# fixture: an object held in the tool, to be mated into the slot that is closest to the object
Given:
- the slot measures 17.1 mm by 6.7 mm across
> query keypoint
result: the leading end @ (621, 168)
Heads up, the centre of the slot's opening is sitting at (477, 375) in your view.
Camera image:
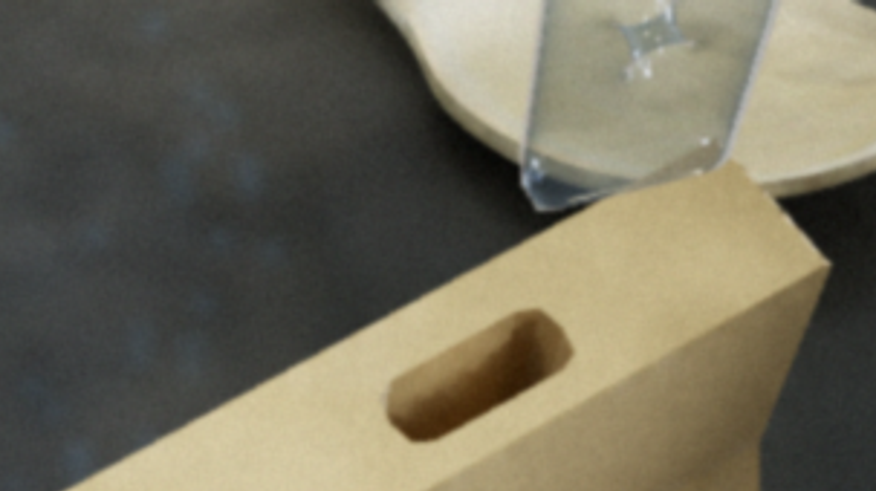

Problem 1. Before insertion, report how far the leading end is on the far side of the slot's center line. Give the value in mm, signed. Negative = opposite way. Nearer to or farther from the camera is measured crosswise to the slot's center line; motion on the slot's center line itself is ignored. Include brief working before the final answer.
Leading end at (621, 168), slot at (477, 375)
Gap along the axis ≈ 20.2 mm
Pushed straight in, it lands at (585, 310)
Its miss has a component of 85.7 px further from the camera
Scale that way ≈ 10.33 px/mm
Offset = 85.7 / 10.33 = 8.3 mm
Answer: 8.3

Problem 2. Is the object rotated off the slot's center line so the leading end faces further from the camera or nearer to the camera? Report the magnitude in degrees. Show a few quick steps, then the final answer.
If it were straight, the object would be seen about 36° from end-on
It's seen about 28° from end-on
Its tail end leans 36 - 28 = 8° nearer to the camera, so its leading end points further from the camera
Answer: Further, 8°

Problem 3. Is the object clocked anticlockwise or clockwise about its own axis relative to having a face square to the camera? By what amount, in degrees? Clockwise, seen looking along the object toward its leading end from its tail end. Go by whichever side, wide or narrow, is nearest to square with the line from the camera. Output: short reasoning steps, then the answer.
Across its leading end, its midline runs from (522, 193) to (719, 144)
Square to the camera, that would run from (521, 144) to (722, 192)
So it's rolled about 31° anticlockwise
Answer: Anticlockwise, 31°

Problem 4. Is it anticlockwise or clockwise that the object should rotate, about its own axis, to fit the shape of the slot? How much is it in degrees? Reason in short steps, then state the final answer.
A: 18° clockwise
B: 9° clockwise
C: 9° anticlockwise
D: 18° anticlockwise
Across its leading end, its midline runs from (522, 193) to (719, 144)
Matched to the slot, that would run from (536, 219) to (705, 118)
So it's rolled about 18° clockwise
Answer: D

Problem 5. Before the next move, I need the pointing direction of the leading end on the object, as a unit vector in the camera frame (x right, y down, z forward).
[0.05, 0.33, 0.94]

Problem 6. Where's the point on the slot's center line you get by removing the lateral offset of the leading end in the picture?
(503, 237)

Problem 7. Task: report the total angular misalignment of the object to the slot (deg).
8°

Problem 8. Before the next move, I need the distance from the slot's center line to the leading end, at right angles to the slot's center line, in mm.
11.2 mm
